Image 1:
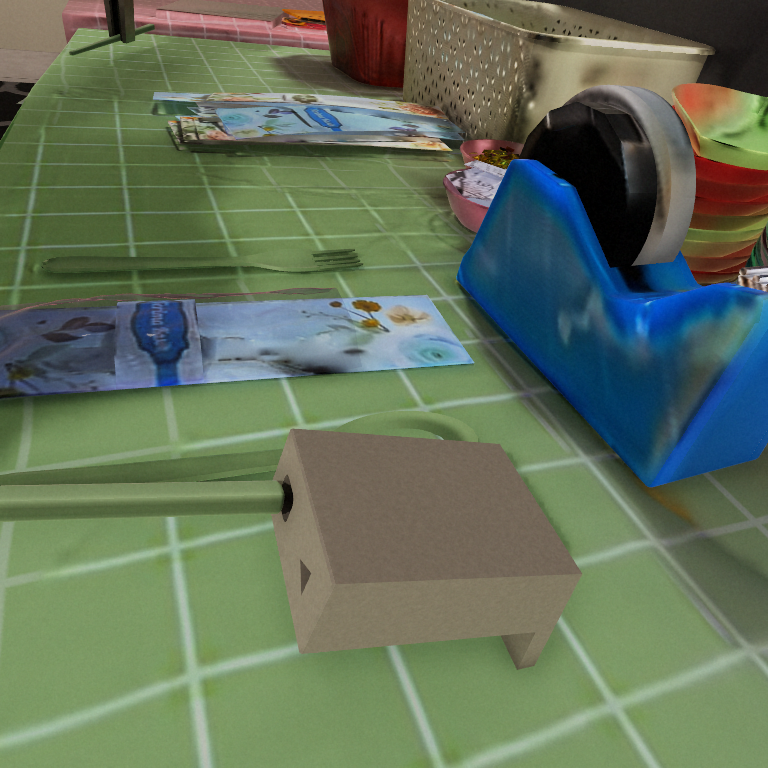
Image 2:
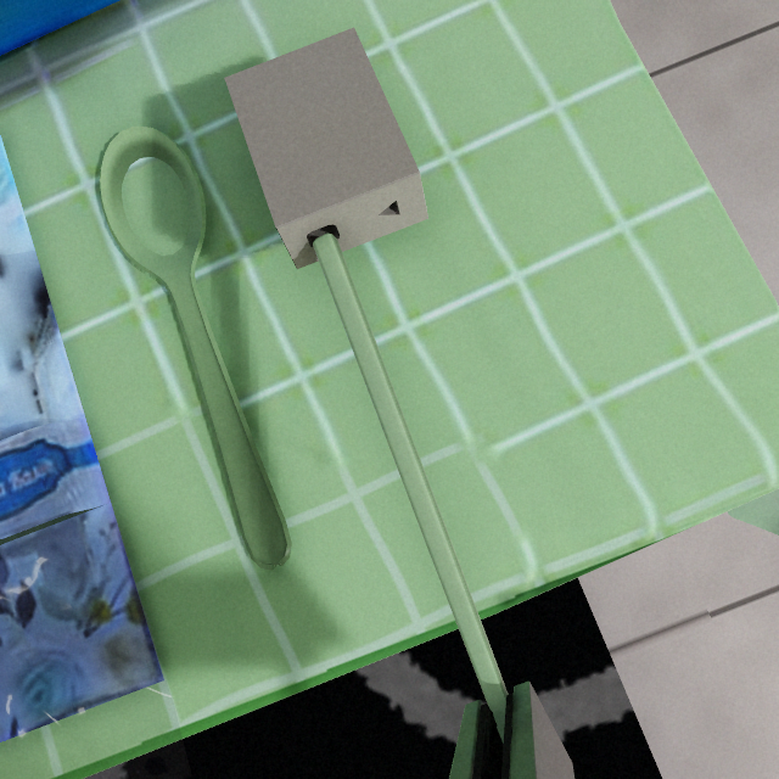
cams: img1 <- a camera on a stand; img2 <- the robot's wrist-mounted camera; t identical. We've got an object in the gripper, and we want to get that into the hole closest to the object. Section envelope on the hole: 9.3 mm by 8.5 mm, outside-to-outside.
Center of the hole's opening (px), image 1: (286, 498)
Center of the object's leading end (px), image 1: (281, 496)
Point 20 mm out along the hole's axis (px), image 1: (196, 496)
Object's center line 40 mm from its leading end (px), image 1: (87, 501)
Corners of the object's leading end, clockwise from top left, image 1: (280, 477), (286, 494), (282, 516), (276, 499)
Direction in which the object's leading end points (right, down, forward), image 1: [0.91, 0.05, 0.41]
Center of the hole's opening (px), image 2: (323, 236)
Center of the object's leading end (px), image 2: (324, 239)
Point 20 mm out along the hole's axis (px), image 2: (343, 291)
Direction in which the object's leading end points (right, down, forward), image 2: [-0.34, -0.88, 0.35]
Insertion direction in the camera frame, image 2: [-0.32, -0.85, 0.41]
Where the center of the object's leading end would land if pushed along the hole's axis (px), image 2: (322, 236)
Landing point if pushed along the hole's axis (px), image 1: (286, 496)
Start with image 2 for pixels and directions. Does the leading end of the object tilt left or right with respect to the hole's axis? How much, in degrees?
Left, 0.3 degrees
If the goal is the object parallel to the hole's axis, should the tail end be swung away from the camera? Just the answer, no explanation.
No
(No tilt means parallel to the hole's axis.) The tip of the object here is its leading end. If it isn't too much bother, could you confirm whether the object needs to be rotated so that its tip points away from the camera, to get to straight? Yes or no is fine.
Yes
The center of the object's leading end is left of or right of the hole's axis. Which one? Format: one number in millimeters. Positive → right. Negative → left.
0
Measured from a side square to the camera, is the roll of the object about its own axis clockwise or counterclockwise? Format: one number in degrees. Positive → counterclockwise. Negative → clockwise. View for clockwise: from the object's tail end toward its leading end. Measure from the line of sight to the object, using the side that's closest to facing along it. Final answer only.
14.3
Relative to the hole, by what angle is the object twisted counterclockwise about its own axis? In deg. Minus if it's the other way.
13.0
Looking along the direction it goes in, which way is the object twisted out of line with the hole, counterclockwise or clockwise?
It's twisted 13.0° counterclockwise out of line.
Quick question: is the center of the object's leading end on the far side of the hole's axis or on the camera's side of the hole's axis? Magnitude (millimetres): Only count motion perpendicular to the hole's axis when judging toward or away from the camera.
0 mm
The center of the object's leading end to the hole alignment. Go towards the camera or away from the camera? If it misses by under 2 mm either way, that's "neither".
neither
